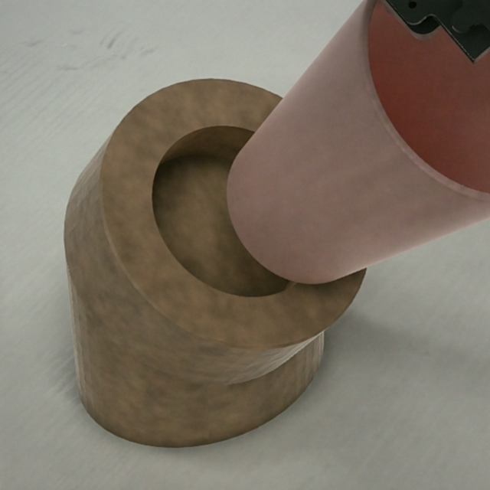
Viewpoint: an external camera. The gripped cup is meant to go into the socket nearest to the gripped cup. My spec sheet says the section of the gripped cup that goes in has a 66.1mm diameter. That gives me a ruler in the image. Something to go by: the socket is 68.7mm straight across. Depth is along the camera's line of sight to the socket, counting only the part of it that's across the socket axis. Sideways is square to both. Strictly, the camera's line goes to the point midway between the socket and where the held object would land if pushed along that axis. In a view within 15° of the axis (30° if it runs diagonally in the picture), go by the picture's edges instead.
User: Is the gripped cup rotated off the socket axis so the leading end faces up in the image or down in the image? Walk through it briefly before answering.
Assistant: Leading end at (298, 207)
50 mm back along its center line: (363, 159)
If it were straight, that would be at (357, 151)
The difference has a component of 10.0 px down in the image
At about 2.85 px/mm, that's 10.0 / 2.85 = 3.5 mm
Its tail end leans asin(3.5 / 50) = 4° that way, so its leading end points up in the image
Final answer: up

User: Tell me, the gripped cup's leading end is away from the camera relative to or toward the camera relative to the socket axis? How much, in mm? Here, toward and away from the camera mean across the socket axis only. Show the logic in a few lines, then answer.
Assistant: Leading end at (298, 207), socket at (239, 210)
Gap along the axis ≈ 4.2 mm
Pushed straight in, it lands at (293, 211)
Its miss has a component of 37.7 px away from the camera
Scale that way ≈ 2.23 px/mm
Offset = 37.7 / 2.23 = 16.9 mm
Final answer: away, 16.9 mm

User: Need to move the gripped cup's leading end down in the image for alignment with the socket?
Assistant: no
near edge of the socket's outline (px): (181, 265)
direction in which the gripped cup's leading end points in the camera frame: [-0.43, 0.32, 0.84]
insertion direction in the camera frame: [-0.39, 0.37, 0.84]
